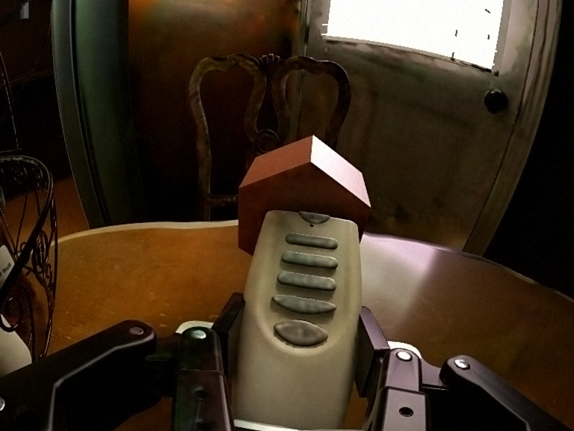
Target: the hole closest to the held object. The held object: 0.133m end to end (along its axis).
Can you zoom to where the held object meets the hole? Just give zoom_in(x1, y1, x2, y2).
zoom_in(130, 91, 470, 431)
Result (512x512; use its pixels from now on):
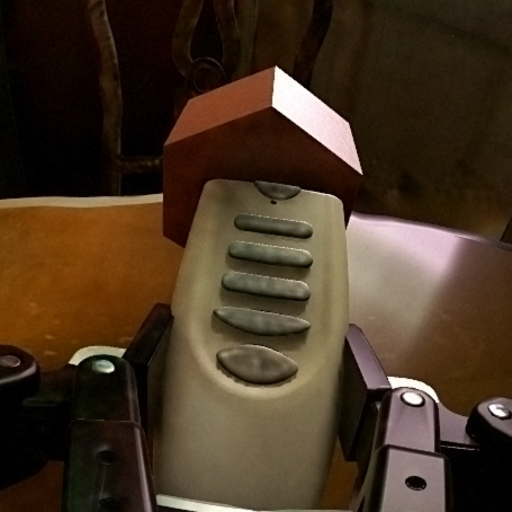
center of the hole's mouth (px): (256, 208)
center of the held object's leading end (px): (272, 201)
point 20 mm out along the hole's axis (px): (251, 242)
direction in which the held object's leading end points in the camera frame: [0.13, -0.74, 0.66]
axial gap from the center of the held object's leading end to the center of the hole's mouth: 10.4 mm
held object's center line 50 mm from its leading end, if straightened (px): (263, 310)
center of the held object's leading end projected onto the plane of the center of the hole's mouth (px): (273, 185)
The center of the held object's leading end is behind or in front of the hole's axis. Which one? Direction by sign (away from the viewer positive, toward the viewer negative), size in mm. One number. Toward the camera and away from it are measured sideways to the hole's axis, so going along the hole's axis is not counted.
-11.3
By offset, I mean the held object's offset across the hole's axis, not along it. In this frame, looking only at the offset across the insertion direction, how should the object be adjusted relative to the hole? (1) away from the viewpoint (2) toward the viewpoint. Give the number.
1
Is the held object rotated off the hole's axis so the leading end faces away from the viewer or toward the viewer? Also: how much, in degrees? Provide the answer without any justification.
toward, 15°
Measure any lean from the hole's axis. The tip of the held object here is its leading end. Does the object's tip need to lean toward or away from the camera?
It needs to lean away from the camera.
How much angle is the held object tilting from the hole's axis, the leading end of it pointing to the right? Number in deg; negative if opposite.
1
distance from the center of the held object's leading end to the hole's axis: 12.7 mm
